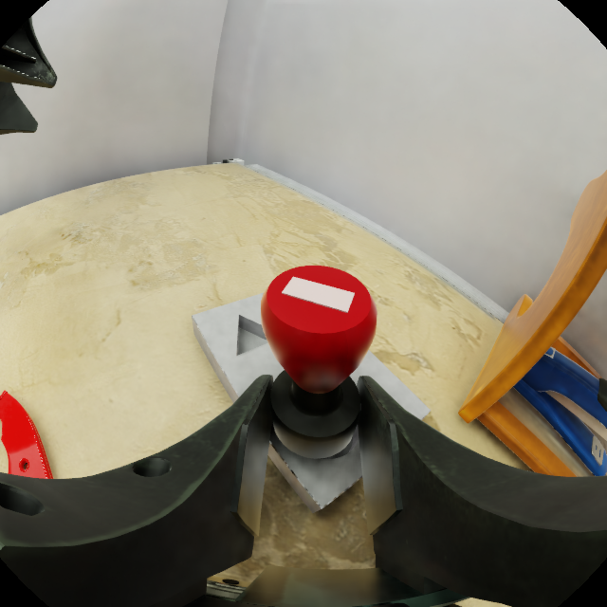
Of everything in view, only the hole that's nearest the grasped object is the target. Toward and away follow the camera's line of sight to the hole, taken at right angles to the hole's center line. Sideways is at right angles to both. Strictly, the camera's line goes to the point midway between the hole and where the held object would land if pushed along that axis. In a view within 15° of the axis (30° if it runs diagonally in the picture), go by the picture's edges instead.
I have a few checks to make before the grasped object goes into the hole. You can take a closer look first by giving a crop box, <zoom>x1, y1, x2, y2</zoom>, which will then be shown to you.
<zoom>180, 290, 470, 580</zoom>
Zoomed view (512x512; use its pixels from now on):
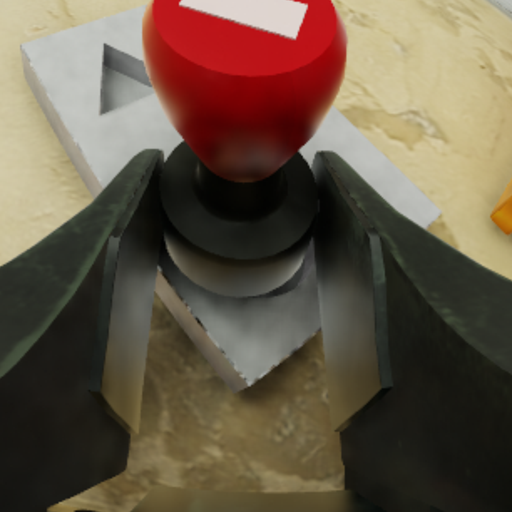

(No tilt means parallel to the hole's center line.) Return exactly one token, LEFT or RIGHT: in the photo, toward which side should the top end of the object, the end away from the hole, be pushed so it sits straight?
RIGHT

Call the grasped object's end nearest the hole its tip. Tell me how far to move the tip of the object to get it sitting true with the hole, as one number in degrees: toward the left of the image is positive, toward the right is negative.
11°

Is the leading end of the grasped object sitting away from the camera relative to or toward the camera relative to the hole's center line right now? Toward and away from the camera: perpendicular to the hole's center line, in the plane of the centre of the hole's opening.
toward

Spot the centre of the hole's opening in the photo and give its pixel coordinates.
[250, 230]

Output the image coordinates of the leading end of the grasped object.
[235, 230]

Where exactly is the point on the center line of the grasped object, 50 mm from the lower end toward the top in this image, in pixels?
[234, 104]

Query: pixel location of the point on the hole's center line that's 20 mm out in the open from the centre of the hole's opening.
[269, 195]

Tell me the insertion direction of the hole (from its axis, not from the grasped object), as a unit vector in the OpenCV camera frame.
[-0.18, 0.75, 0.63]

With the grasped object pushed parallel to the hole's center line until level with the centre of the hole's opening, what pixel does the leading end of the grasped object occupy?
[231, 237]

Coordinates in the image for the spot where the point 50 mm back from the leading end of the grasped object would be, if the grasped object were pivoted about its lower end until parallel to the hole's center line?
[291, 113]
